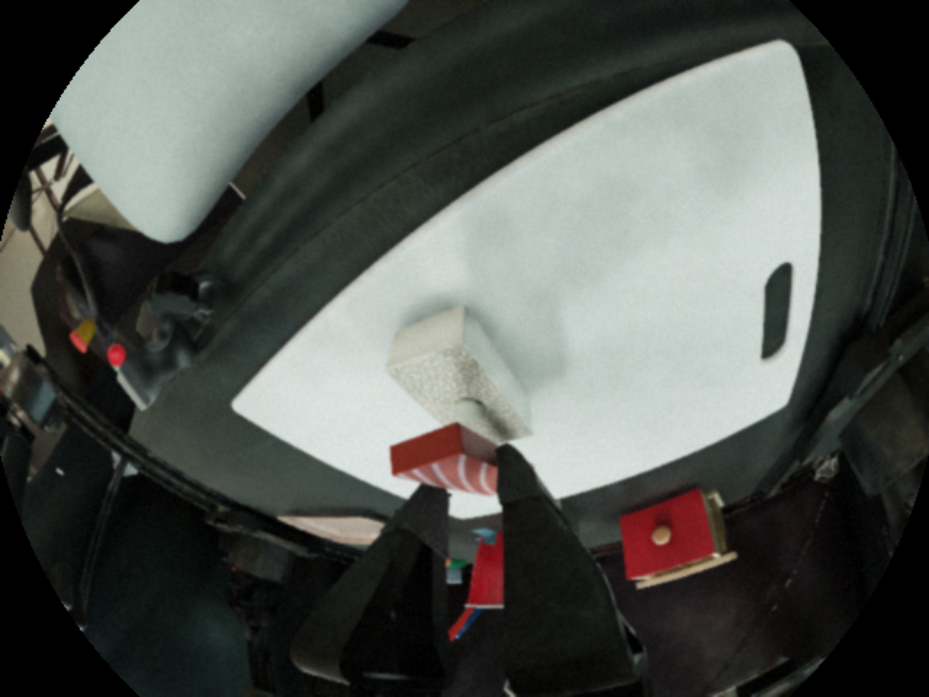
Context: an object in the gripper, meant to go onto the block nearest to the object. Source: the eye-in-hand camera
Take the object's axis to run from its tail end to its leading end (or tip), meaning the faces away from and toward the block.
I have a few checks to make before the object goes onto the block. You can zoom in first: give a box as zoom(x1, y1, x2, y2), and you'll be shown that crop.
zoom(370, 330, 570, 530)
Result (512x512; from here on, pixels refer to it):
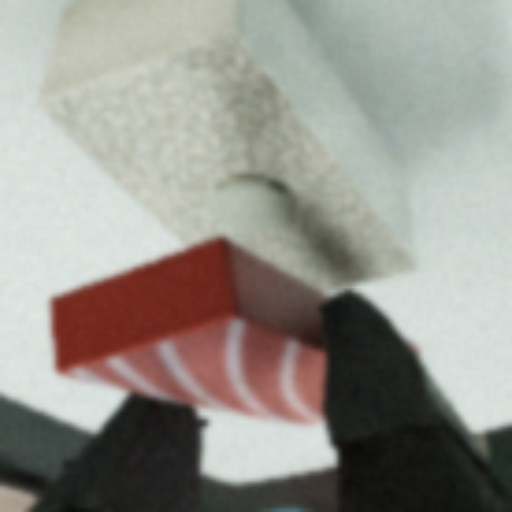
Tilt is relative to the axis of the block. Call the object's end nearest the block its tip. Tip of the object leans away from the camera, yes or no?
No
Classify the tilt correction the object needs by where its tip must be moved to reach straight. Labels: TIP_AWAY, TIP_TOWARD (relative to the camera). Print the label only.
TIP_AWAY
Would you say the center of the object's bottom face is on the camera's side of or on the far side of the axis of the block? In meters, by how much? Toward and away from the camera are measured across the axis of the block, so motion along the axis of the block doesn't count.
Far side, 0.0004 m
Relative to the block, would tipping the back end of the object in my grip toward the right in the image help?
No
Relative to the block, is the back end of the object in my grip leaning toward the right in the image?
Yes
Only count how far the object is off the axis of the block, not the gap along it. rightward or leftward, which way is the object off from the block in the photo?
rightward
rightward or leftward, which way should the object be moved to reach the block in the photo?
leftward
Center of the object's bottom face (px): (271, 329)
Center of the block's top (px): (248, 209)
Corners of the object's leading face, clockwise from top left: (42, 298), (222, 232), (417, 342), (298, 381)
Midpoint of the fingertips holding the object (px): (252, 339)
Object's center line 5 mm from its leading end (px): (278, 360)
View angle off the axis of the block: 56 deg
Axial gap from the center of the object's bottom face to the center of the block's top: 0.0215 m
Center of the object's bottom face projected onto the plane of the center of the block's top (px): (272, 210)
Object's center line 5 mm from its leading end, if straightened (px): (271, 359)
